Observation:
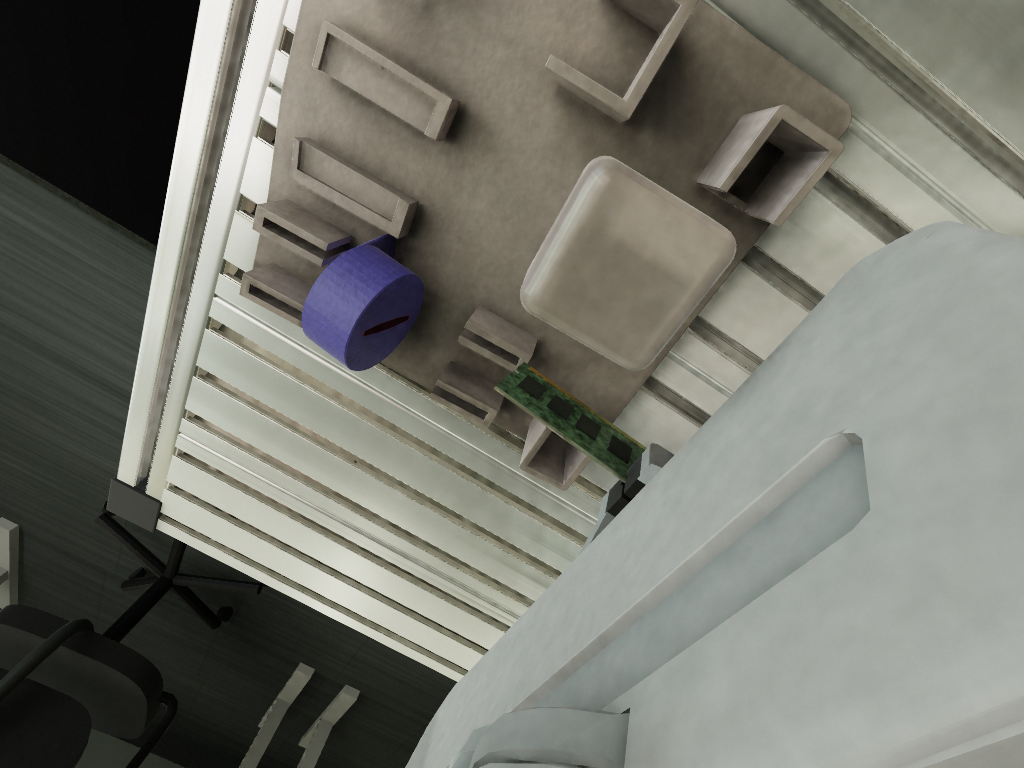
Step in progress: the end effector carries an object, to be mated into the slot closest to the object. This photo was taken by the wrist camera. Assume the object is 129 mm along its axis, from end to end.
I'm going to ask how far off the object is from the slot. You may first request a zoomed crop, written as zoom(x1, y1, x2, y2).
zoom(300, 250, 670, 620)
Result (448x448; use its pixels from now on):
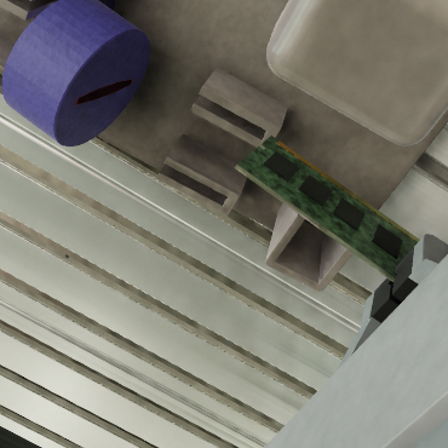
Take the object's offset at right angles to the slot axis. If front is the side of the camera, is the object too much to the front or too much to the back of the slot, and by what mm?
Too much to the front, 20 mm.
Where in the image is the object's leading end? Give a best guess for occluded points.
[254, 150]
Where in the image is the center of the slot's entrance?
[106, 90]
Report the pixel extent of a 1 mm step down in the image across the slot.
2.6
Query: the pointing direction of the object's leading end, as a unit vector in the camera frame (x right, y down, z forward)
[-0.81, -0.58, 0.11]
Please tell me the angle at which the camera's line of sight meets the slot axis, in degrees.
66
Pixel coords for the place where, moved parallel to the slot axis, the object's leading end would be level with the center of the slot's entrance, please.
[108, 47]
